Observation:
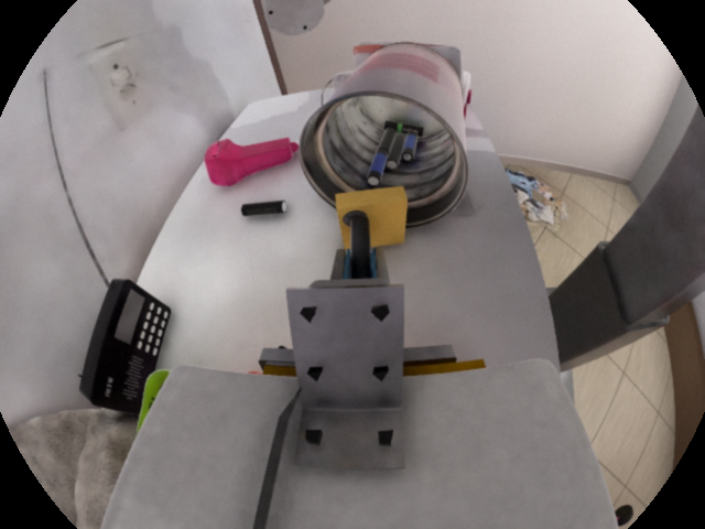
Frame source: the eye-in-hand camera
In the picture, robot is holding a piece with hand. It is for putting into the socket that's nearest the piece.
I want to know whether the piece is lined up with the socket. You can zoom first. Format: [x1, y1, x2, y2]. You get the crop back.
[300, 170, 420, 290]
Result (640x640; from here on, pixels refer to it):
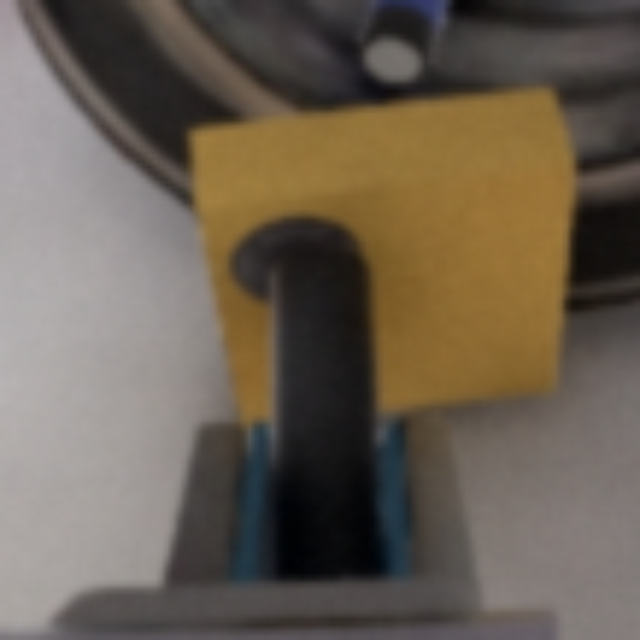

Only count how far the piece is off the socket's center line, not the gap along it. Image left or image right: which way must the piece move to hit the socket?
Image left

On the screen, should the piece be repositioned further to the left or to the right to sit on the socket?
It should be repositioned further to the left.

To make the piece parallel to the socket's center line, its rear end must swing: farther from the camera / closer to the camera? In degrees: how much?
closer, 7°

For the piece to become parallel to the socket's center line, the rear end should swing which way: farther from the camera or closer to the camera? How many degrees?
closer, 7°

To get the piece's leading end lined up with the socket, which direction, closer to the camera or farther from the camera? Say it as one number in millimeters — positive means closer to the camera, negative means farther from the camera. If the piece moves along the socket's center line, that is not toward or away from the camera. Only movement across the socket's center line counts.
0.4

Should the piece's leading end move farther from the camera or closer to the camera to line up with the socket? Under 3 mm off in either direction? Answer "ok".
ok
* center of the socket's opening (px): (296, 262)
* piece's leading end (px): (321, 264)
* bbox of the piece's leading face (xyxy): [273, 236, 369, 291]
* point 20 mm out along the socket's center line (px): (310, 375)
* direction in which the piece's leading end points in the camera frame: [-0.01, -0.91, 0.42]
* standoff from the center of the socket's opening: 0.6 mm
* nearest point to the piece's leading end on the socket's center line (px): (297, 265)
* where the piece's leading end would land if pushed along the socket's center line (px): (321, 261)
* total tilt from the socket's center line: 9°
